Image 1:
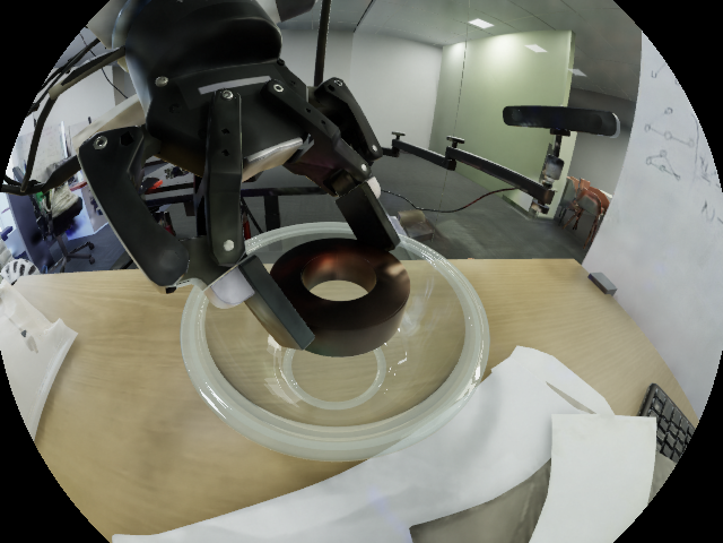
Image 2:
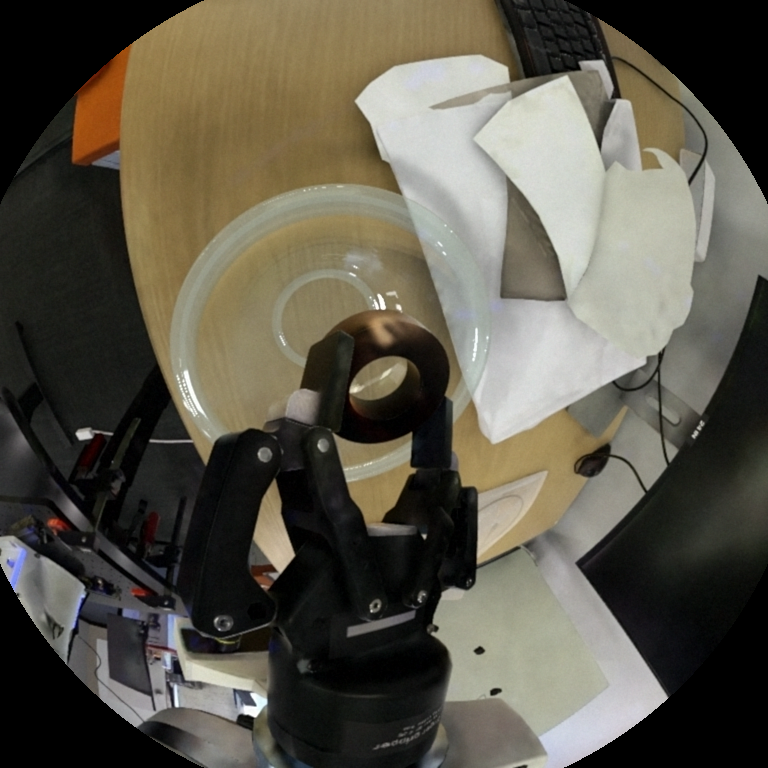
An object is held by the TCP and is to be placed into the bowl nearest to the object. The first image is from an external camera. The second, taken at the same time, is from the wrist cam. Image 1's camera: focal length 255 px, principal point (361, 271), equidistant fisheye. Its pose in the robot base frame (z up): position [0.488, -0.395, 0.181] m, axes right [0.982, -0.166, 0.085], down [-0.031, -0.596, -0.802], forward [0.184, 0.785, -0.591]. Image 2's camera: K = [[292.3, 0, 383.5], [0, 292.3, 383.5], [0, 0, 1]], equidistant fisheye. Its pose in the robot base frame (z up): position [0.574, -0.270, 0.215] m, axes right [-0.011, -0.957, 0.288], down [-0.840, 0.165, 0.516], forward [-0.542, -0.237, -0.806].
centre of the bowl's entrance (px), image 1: (336, 289)
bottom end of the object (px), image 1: (338, 303)
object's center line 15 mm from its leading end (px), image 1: (339, 280)
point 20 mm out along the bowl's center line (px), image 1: (337, 259)
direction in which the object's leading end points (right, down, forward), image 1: [-0.08, 0.79, 0.61]
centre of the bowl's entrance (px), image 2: (343, 371)
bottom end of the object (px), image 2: (374, 370)
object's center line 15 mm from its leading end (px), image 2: (384, 386)
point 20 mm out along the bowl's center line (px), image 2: (351, 392)
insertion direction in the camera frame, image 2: [-0.29, -0.52, 0.81]
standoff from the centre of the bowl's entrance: 4.1 mm
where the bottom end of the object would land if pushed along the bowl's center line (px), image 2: (372, 367)
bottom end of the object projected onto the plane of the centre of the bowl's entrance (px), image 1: (338, 308)
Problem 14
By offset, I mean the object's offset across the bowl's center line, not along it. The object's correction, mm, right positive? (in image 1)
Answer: -1.6 mm
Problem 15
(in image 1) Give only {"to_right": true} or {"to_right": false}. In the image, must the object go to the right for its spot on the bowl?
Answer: {"to_right": false}
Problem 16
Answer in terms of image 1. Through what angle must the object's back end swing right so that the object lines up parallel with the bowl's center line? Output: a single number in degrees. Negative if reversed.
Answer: 0
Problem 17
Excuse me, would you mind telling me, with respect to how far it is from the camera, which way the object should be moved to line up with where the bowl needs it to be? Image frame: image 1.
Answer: Farther from the camera
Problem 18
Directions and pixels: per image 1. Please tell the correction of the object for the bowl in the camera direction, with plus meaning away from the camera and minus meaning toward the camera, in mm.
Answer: +15.2 mm
